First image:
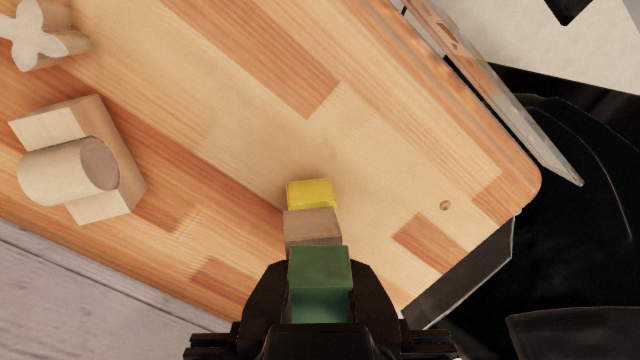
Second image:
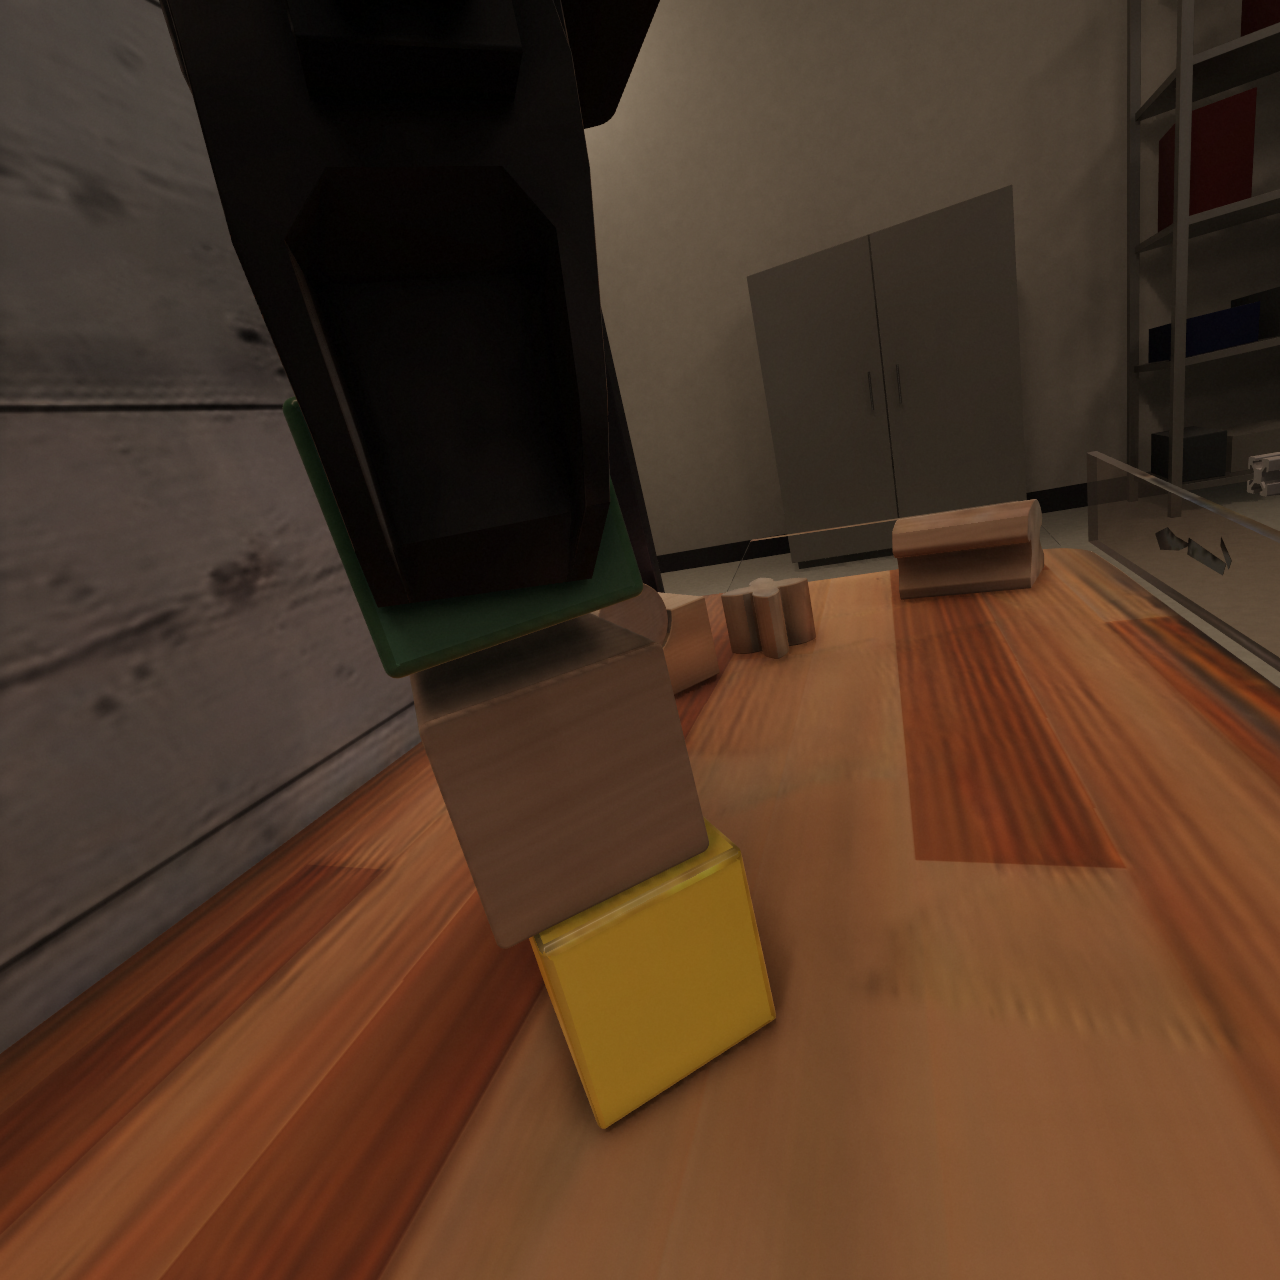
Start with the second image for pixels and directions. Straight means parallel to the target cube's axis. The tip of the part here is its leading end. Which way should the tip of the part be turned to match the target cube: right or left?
Left
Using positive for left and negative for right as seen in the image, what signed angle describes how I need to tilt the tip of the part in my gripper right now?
2°
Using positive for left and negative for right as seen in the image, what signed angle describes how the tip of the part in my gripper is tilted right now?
-2°
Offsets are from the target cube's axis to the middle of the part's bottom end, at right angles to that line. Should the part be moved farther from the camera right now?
Yes
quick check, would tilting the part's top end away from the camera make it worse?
yes
